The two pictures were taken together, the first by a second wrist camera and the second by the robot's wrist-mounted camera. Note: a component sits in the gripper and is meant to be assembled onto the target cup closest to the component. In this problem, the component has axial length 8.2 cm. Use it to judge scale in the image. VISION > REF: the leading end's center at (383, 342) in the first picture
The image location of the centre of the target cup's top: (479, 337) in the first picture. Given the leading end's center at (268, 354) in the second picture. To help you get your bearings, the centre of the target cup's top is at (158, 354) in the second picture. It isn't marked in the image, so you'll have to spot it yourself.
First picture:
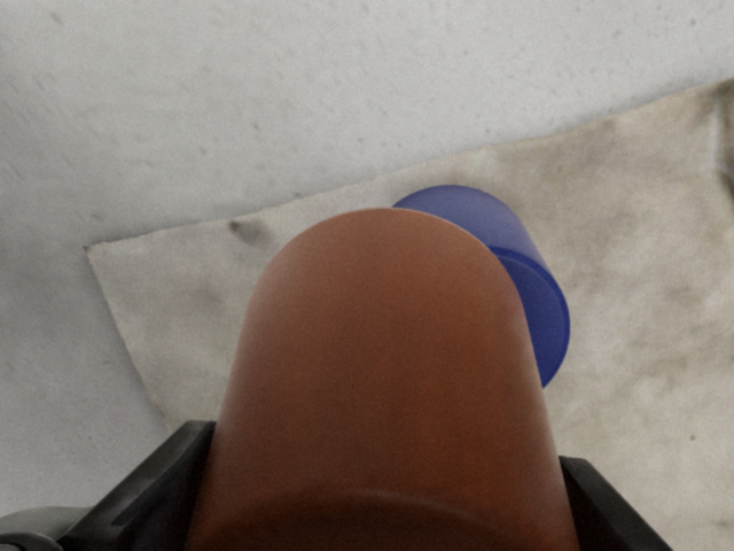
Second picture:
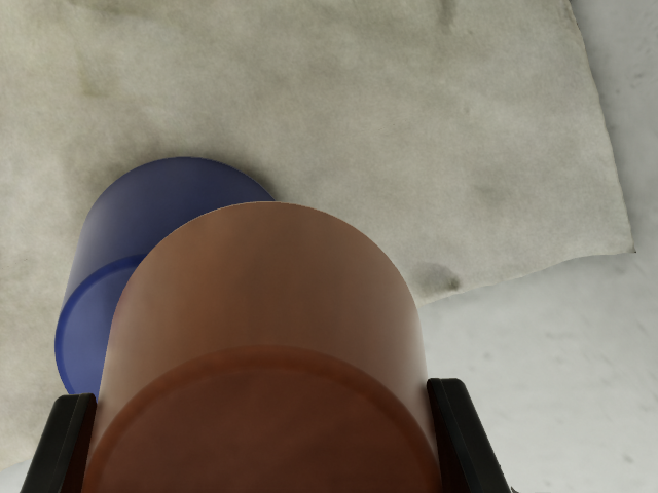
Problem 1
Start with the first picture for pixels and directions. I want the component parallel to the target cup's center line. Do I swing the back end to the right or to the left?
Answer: Right

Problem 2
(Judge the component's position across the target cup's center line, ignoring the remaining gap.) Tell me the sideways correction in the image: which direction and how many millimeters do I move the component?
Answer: Right, 27.1 mm

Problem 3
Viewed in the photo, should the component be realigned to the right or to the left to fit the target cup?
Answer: Right

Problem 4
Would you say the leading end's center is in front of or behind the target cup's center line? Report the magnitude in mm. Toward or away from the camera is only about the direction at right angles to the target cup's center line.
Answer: 7.8 mm in front

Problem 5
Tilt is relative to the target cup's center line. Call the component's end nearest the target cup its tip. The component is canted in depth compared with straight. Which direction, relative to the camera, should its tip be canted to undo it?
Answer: Away from the camera

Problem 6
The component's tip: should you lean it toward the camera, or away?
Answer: away
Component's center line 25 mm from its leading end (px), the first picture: (382, 393)
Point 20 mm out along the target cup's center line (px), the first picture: (494, 366)
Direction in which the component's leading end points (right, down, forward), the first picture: [0.04, -0.35, 0.94]
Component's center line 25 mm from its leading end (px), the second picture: (267, 389)
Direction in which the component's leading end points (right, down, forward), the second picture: [-0.07, -0.17, 0.98]
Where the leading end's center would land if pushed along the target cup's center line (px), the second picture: (268, 344)
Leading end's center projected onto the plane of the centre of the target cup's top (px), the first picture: (383, 334)

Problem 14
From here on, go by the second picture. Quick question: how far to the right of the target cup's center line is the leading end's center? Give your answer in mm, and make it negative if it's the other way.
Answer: +27.3

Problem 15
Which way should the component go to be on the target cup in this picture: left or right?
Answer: left

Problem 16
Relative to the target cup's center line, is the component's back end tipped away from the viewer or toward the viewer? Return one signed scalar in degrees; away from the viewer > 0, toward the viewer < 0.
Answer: -6
